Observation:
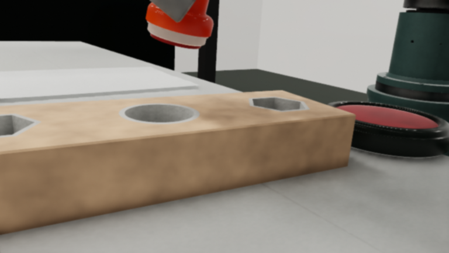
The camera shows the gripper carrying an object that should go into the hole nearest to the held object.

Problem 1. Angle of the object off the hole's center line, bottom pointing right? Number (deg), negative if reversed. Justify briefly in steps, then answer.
Bottom at (175, 40)
10 mm back along its center line: (181, 15)
If it were straight, that would be at (176, 14)
The difference has a component of 5.1 px right
At about 2.62 px/mm, that's 5.1 / 2.62 = 1.9 mm
Its rear end leans asin(1.9 / 10) = 11° that way, so its bottom points left
So: -11

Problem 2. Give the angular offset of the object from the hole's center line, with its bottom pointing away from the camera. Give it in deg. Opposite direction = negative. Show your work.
If it were straight, the object would be seen about 86° from end-on
It's seen about 79° from end-on
Its rear end leans 86 - 79 = 7° closer to the camera, so its bottom points farther from the camera
So: 7

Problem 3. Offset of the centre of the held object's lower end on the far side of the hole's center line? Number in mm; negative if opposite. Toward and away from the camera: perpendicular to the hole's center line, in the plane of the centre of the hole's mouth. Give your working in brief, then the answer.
Bottom at (175, 40), hole at (160, 112)
Gap along the axis ≈ 26.6 mm
Pushed straight in, it lands at (174, 106)
Its miss has a component of 6.6 px farther from the camera
Scale that way ≈ 0.63 px/mm
Offset = 6.6 / 0.63 = 10.5 mm
So: 10.5

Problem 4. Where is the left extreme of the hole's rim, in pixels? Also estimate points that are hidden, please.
(124, 112)

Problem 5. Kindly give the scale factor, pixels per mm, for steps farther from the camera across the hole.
0.7

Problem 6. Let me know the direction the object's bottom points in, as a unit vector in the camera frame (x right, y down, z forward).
[-0.27, 0.89, 0.36]
